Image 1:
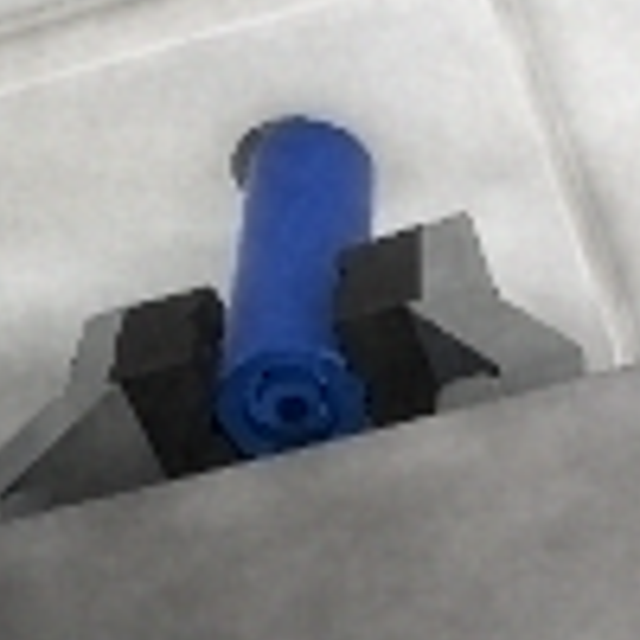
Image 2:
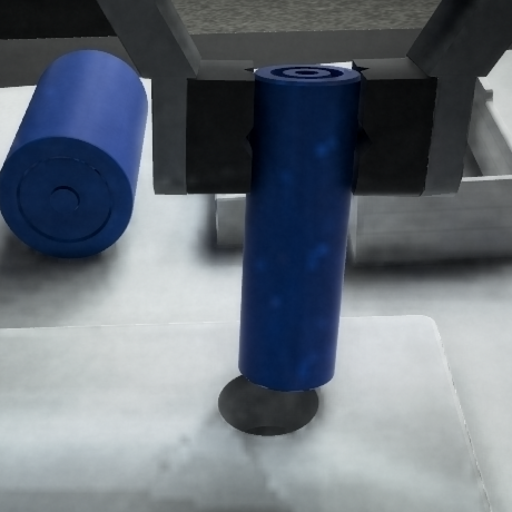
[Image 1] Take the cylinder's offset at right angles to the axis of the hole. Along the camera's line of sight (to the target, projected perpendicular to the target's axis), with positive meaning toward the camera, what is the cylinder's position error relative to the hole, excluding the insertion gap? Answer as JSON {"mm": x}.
{"mm": 3.4}
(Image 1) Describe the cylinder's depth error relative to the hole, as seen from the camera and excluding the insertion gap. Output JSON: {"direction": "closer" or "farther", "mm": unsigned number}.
{"direction": "closer", "mm": 3.4}
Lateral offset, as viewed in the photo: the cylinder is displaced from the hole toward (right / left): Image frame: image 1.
Right
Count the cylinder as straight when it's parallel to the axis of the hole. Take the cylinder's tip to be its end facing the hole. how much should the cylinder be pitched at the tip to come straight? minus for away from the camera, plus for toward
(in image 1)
+12.5°
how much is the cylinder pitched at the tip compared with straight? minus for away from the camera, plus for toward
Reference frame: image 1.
-12.5°
